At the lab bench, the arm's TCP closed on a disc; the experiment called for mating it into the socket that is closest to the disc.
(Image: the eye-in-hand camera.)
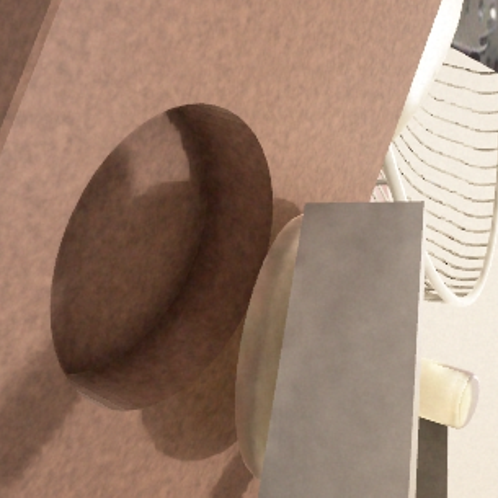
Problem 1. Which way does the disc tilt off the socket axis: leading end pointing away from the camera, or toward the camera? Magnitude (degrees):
10 degrees toward

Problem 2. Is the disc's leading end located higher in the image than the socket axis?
no

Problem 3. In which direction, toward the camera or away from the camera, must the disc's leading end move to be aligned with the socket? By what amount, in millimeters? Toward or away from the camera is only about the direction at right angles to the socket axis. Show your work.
Leading end at (287, 343), socket at (177, 259)
Gap along the axis ≈ 7.3 mm
Pushed straight in, it lands at (249, 327)
Its miss has a component of 92.4 px away from the camera
Scale that way ≈ 3.91 px/mm
Offset = 92.4 / 3.91 = 23.6 mm
Answer: 23.6 mm toward

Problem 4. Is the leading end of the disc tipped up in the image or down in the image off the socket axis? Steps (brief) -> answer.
Leading end at (287, 343)
20 mm back along its center line: (418, 367)
If it were straight, that would be at (404, 393)
The difference has a component of 29.2 px up in the image
At about 7.15 px/mm, that's 29.2 / 7.15 = 4.1 mm
Its rear end leans asin(4.1 / 20) = 12° that way, so its leading end points down in the image
Answer: down
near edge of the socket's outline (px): (71, 212)
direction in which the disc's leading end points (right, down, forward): [-0.94, -0.12, 0.32]
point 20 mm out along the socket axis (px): (300, 308)
